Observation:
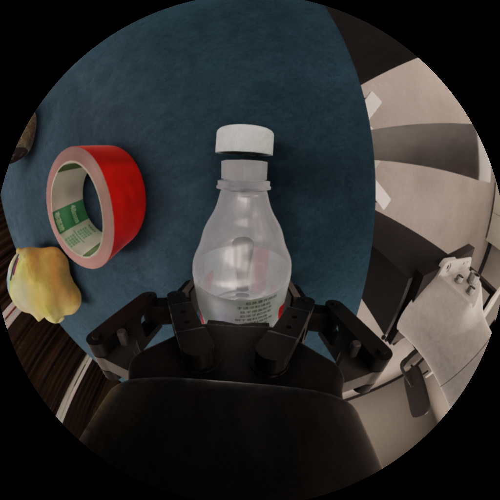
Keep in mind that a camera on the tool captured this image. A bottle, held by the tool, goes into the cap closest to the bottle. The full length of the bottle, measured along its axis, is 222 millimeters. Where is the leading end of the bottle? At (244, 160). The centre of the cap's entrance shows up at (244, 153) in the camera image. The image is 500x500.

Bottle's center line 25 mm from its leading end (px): (243, 202)
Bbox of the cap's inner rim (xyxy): [218, 151, 269, 155]
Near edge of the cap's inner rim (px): (244, 151)
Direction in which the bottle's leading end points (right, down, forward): [0.04, -0.90, -0.44]
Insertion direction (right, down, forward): [0.06, -0.89, -0.46]
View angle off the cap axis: 86 deg
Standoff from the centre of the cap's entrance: 4.2 mm
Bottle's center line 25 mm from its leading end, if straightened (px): (242, 202)
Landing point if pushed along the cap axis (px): (244, 153)
